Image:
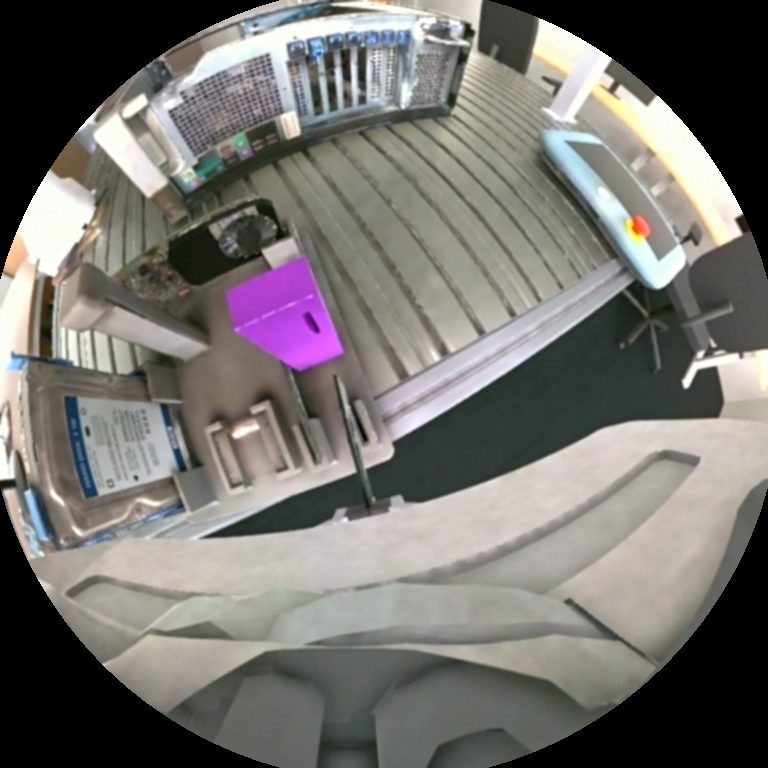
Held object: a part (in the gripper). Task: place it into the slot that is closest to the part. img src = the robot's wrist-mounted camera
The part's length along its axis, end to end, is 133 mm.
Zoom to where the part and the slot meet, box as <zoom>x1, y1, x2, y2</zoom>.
<zoom>190, 260, 480, 550</zoom>
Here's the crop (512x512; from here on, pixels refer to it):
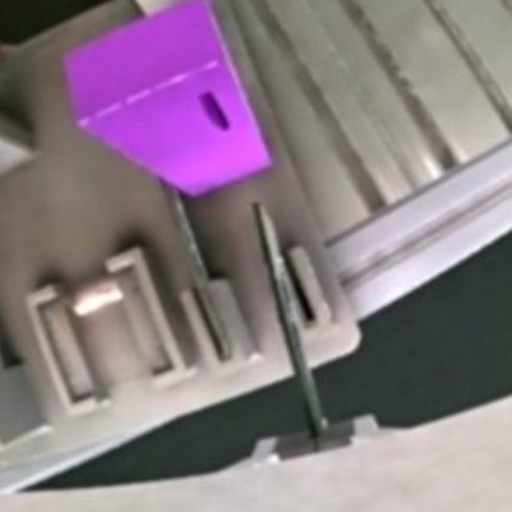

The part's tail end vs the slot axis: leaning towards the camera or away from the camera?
Towards

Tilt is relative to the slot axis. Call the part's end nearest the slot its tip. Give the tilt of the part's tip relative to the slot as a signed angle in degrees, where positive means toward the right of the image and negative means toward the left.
+8.1°

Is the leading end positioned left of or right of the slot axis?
Right

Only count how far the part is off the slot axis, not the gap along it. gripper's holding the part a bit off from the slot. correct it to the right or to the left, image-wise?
to the left

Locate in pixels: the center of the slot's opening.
(215, 114)

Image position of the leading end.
(262, 212)

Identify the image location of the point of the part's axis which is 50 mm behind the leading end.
(307, 388)

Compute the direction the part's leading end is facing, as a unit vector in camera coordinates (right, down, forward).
[-0.25, -0.96, 0.13]

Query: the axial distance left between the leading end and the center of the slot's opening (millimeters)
31 mm

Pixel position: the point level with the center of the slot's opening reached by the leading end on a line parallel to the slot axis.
(226, 114)

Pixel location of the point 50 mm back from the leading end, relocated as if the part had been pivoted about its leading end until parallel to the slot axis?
(331, 379)

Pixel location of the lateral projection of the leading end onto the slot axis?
(252, 214)
